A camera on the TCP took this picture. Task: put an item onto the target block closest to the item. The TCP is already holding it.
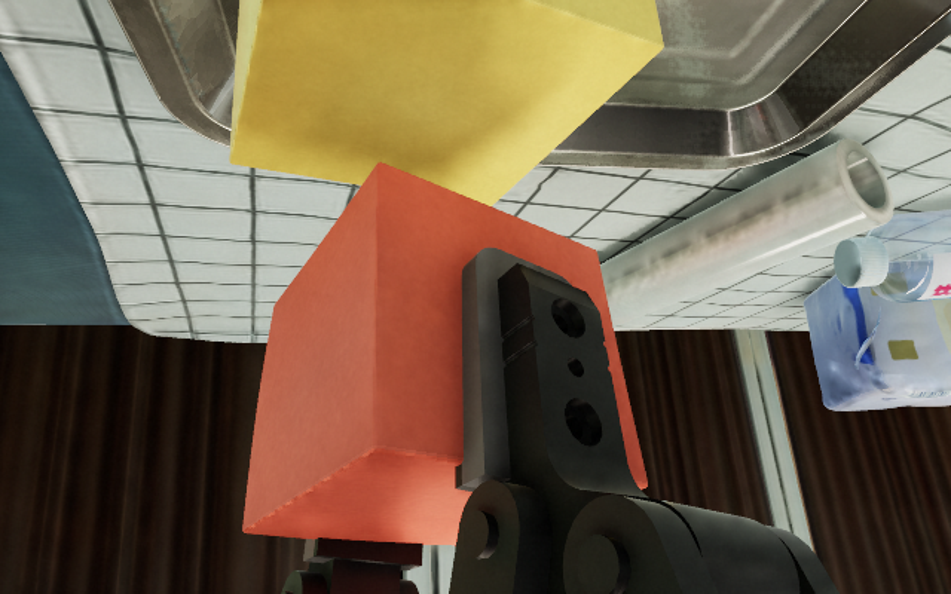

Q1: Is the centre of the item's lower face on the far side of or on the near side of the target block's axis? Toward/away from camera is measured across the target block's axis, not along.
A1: far side

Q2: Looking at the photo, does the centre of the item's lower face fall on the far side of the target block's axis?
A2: yes

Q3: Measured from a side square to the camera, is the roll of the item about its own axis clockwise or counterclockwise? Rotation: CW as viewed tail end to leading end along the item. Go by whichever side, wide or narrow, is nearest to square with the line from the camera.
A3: clockwise

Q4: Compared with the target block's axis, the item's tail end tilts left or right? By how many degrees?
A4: 1° left

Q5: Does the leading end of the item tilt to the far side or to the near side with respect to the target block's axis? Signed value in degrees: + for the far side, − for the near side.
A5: 15

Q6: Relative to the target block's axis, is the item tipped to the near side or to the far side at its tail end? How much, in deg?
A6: 15° to the near side

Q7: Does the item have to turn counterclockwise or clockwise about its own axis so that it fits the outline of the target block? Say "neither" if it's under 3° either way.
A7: counterclockwise
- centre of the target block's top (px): (422, 113)
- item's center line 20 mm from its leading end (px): (432, 363)
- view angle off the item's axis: 55°
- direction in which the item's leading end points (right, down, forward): [-0.07, -0.84, 0.54]
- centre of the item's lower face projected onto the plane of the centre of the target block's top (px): (423, 145)
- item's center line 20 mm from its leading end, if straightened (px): (434, 372)
